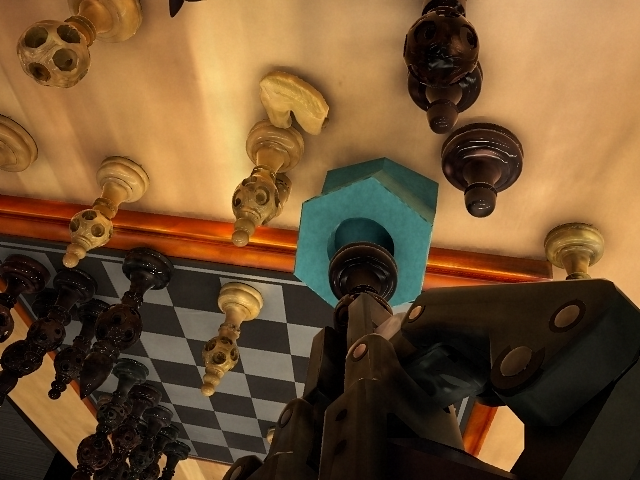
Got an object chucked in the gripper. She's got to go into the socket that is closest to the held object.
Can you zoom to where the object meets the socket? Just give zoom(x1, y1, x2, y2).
zoom(260, 170, 430, 340)
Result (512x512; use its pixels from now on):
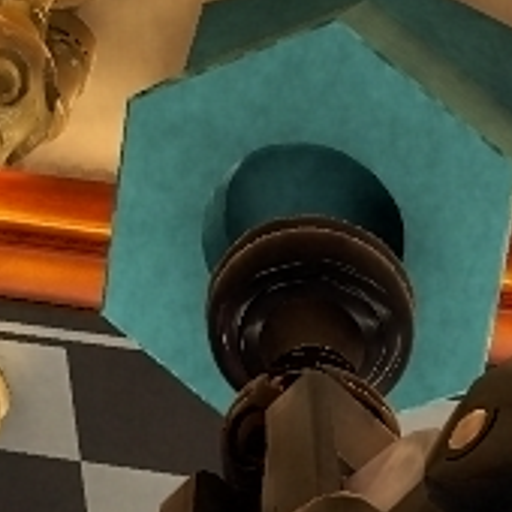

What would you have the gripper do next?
Swing the object's back end 9° left and 8° up in the image, pivoting on its leading end. Move the object 3.7 mm left and 5.7 mm up in the image. Then push it straight in.
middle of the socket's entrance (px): [301, 243]
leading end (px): [309, 309]
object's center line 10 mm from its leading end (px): [310, 339]
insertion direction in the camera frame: [0.23, -0.19, 0.95]
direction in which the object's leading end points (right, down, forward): [0.07, -0.34, 0.94]
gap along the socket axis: 15.3 mm
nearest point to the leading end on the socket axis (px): [283, 267]
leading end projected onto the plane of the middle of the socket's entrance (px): [326, 283]
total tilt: 13°
